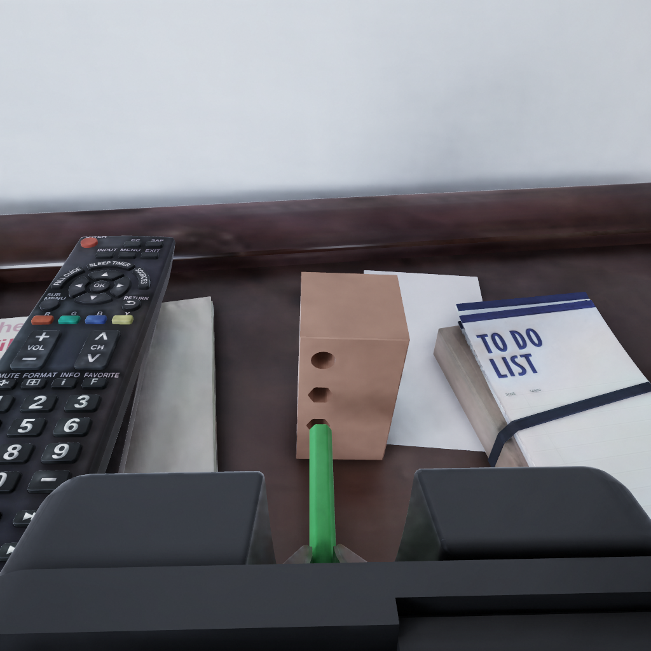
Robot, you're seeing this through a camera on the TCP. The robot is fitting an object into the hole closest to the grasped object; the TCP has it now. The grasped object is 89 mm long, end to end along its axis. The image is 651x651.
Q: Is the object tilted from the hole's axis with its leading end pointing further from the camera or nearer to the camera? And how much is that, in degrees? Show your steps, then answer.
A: If it were straight, the object would be seen about 53° from end-on
It's seen about 55° from end-on
Its back end leans 55 - 53 = 2° further from the camera, so its leading end points nearer to the camera
Answer: 2° nearer

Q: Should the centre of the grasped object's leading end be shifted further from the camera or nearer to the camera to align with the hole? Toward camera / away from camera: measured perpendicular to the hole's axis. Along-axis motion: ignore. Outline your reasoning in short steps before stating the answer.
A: Leading end at (320, 429), hole at (320, 395)
Gap along the axis ≈ 18.5 mm
Pushed straight in, it lands at (319, 389)
Its miss has a component of 6.1 px nearer to the camera
Scale that way ≈ 1.74 px/mm
Offset = 6.1 / 1.74 = 3.5 mm
Answer: Further
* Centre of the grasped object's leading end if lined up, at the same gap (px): (321, 435)
